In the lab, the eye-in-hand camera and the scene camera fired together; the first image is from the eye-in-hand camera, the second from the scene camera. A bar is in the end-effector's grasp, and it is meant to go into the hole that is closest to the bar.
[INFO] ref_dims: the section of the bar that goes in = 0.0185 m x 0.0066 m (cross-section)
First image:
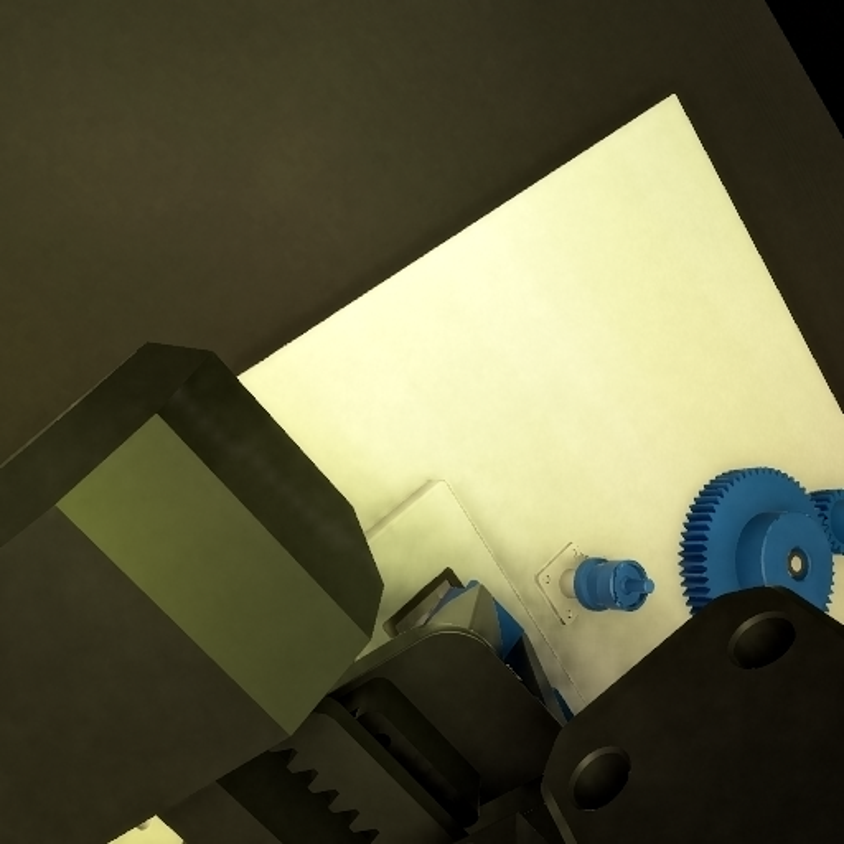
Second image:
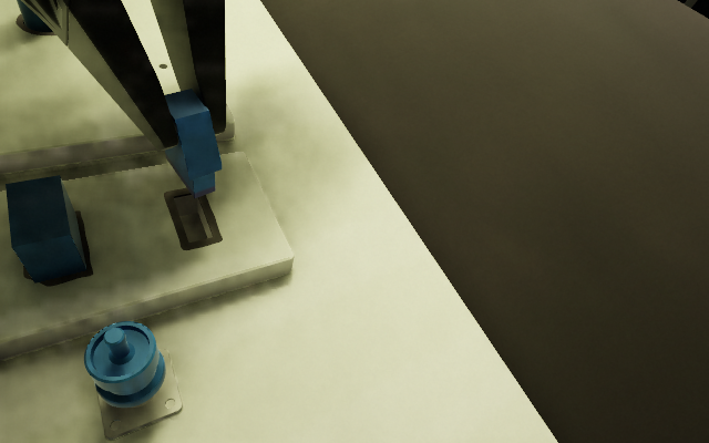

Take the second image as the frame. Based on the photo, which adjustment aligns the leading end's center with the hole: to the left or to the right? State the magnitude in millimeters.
left, 0.4 mm
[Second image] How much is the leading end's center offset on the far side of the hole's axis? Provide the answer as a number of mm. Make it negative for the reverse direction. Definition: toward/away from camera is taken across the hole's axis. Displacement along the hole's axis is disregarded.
5.8
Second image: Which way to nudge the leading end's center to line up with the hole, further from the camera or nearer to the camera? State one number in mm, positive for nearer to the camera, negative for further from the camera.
5.8
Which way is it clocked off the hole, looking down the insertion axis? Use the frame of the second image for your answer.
Counterclockwise
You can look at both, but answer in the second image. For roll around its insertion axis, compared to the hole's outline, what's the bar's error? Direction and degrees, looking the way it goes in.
Counterclockwise 12°
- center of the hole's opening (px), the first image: [429, 613]
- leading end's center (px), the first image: [437, 626]
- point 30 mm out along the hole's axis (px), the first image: [496, 620]
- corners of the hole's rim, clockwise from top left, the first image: [394, 626], [447, 577], [462, 601], [410, 650]
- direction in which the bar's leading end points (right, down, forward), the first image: [-0.50, 0.12, 0.86]
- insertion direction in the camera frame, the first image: [-0.50, 0.12, 0.86]
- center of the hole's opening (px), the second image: [192, 216]
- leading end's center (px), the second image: [190, 174]
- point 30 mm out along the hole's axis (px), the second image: [186, 144]
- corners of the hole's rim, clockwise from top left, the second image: [172, 196], [196, 191], [213, 236], [188, 243]
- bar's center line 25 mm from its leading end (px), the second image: [183, 106]
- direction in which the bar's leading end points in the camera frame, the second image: [-0.21, 0.62, 0.76]
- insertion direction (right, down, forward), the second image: [-0.22, 0.62, 0.76]
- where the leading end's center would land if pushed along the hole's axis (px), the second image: [193, 202]
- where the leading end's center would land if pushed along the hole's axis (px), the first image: [410, 622]
